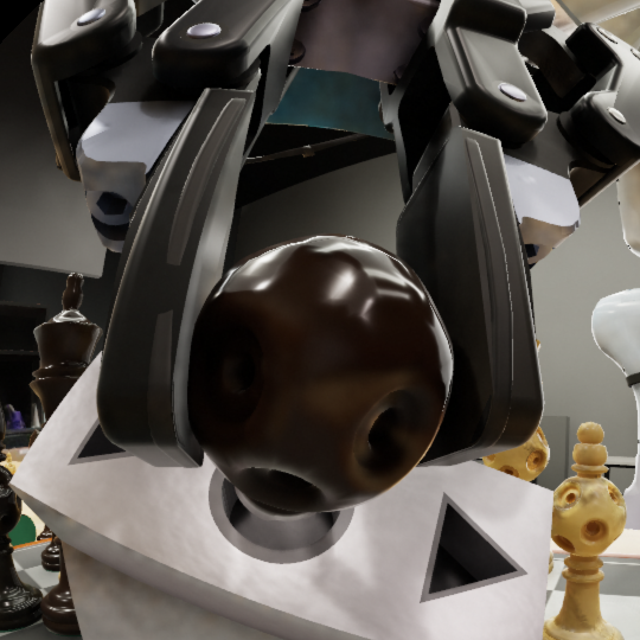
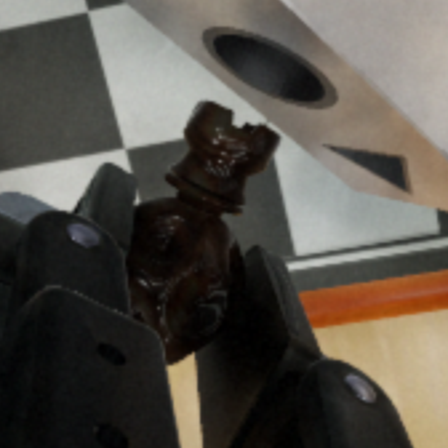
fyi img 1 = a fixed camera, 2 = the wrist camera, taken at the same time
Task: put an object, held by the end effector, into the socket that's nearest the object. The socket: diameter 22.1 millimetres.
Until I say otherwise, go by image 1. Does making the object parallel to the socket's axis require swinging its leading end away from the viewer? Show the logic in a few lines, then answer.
If it were straight, the object would be seen about 29° from end-on
It's seen about 20° from end-on
Its tail end leans 29 - 20 = 9° toward the viewer, so its leading end points away from the viewer
=> no
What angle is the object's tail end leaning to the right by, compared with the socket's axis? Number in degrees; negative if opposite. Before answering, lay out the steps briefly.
Leading end at (282, 473)
30 mm back along its center line: (320, 374)
If it were straight, that would be at (294, 331)
The difference has a component of 29.5 px to the right
At about 9.71 px/mm, that's 29.5 / 9.71 = 3.0 mm
Its tail end leans asin(3.0 / 30) = 6° that way, so its leading end points to the left
=> 6
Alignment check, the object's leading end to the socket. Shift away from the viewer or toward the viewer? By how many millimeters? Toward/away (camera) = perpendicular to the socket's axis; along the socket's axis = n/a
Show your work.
Image 1: leading end at (282, 473), socket at (282, 491)
Image 2: leading end at (240, 116), socket at (267, 69)
Let g be the gap along the axis, d the offset away from image 1's camera, and s the offset to the right in image 1
s ≈ 0.0 mm
In image 1 it looks 2.8 mm out along the axis: 0.45 g + 0.89 d = 2.8
In image 2 it looks 9.6 mm out along the axis: 0.94 g - 0.33 d + 0.09 s = 9.6
Solving: g = 9.6 mm, d = -1.7 mm
=> 1.7 mm away
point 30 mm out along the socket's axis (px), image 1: (289, 379)
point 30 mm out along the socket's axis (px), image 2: (189, 221)
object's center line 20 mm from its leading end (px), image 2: (193, 221)
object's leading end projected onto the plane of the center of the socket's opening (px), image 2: (264, 71)
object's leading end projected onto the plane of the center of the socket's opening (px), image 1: (281, 500)
